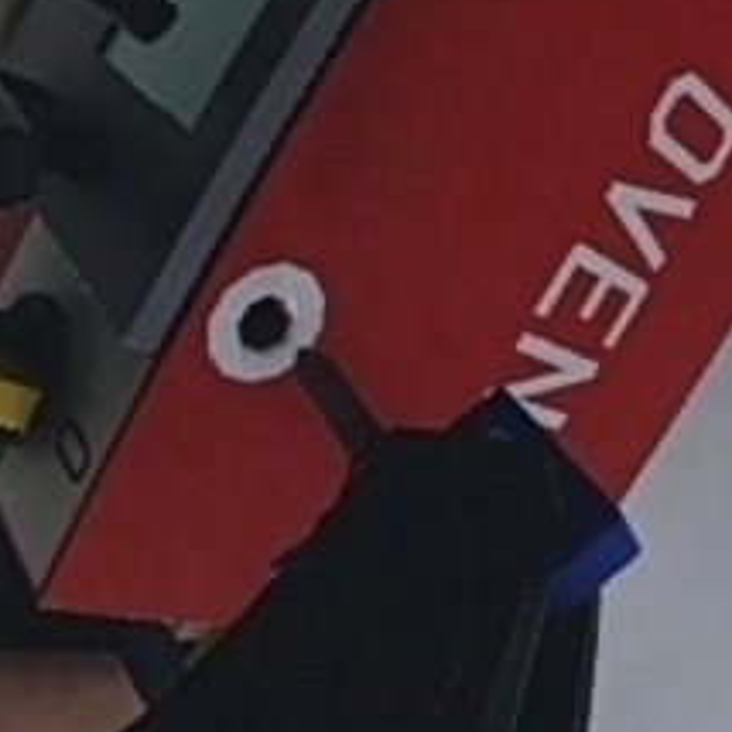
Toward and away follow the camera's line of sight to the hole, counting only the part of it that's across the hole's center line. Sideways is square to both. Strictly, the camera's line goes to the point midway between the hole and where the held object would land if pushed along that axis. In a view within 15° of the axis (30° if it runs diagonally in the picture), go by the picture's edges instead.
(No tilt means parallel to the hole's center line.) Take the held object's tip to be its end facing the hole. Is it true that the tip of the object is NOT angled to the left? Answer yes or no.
yes

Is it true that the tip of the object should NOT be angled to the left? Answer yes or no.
no

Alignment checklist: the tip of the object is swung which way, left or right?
right
